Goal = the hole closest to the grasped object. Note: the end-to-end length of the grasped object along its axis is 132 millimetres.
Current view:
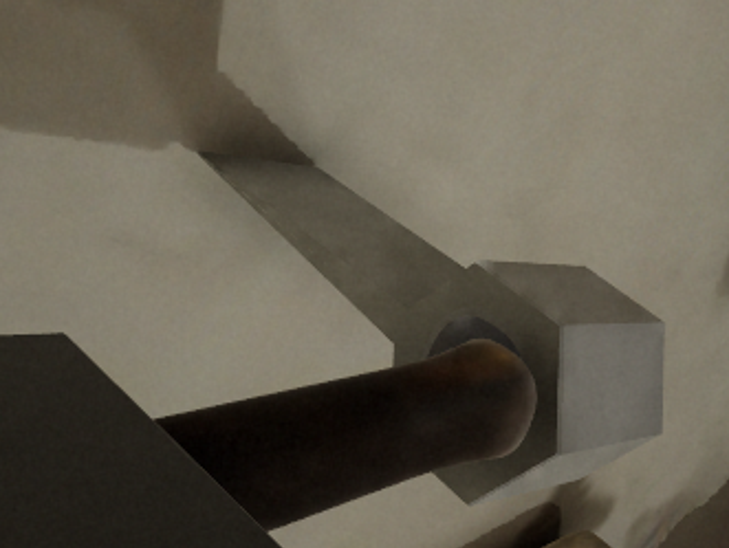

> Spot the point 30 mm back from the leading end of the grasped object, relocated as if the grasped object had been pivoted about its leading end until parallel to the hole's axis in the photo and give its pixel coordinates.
(261, 422)
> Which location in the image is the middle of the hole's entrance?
(471, 382)
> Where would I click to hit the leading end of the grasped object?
(493, 395)
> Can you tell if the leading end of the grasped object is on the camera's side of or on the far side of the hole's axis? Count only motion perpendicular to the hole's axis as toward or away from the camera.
camera's side
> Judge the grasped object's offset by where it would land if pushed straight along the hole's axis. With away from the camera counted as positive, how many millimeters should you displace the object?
6.9 mm
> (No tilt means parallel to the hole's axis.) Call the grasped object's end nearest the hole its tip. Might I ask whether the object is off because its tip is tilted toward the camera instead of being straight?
No
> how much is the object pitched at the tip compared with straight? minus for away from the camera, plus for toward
-2°
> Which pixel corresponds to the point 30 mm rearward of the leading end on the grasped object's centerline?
(277, 459)
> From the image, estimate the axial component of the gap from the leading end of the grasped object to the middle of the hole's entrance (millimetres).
5.3 mm
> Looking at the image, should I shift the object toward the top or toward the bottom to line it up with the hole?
Shift it toward the top of the image.
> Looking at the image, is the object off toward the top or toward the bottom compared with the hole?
It's off toward the bottom of the image.
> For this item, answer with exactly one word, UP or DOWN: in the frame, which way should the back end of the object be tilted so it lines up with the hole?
UP
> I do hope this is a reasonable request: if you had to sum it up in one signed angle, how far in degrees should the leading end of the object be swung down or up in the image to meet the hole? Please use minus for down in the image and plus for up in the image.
-6°
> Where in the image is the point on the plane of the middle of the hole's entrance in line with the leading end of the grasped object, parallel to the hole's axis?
(524, 392)
